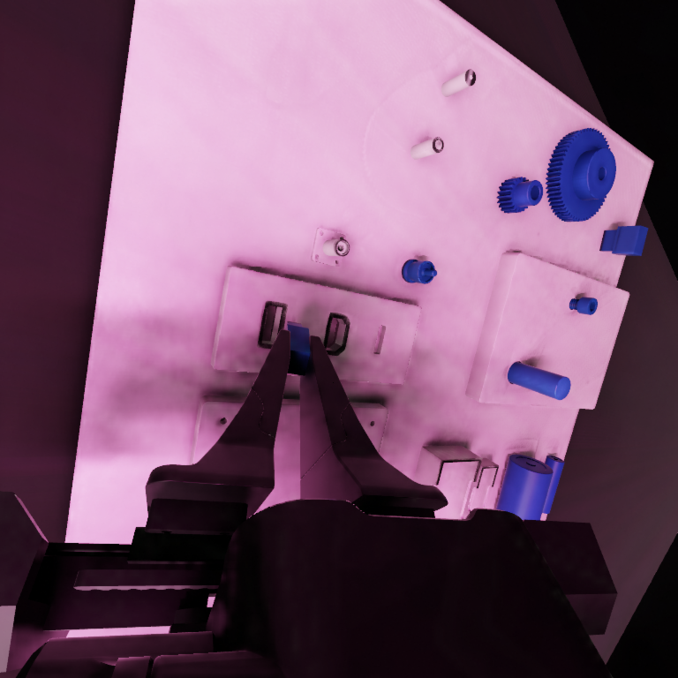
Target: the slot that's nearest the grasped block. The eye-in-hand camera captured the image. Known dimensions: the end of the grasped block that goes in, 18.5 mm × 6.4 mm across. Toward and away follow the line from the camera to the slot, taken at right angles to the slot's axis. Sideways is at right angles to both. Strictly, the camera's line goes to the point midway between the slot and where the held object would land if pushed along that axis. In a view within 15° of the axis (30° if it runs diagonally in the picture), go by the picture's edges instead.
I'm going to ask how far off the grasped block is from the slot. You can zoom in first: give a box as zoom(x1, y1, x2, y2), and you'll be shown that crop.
zoom(230, 270, 340, 380)
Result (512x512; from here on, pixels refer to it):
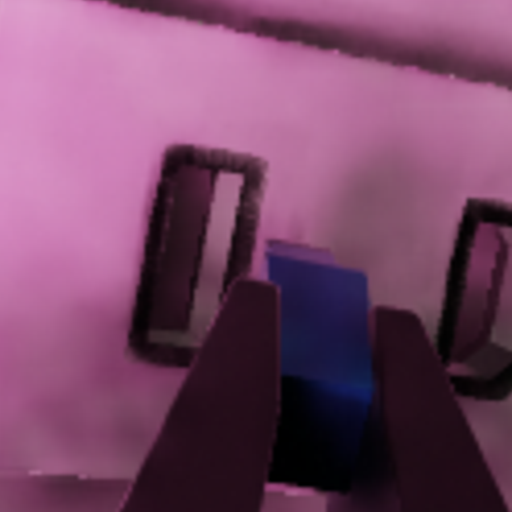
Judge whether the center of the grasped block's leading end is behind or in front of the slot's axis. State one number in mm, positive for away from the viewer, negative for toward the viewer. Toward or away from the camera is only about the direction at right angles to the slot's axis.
3.5
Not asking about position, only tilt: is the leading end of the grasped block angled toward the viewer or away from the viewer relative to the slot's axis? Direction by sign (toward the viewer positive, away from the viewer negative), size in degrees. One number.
-9
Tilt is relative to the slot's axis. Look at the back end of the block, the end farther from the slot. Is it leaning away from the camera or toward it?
Toward it
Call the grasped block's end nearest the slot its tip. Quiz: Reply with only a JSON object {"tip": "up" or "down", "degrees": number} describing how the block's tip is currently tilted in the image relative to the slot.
{"tip": "up", "degrees": 12}
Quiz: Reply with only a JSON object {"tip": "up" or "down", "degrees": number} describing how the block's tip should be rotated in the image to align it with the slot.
{"tip": "down", "degrees": 12}
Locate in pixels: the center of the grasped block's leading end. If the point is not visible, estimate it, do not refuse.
(278, 332)
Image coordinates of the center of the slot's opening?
(196, 258)
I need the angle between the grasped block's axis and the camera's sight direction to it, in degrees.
20
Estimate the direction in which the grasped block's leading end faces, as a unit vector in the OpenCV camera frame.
[-0.22, -0.32, 0.92]
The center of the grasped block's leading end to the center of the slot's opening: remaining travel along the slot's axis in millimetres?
20.4 mm
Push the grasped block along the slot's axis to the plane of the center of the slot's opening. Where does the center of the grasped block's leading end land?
(212, 291)
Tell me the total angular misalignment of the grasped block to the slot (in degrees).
15
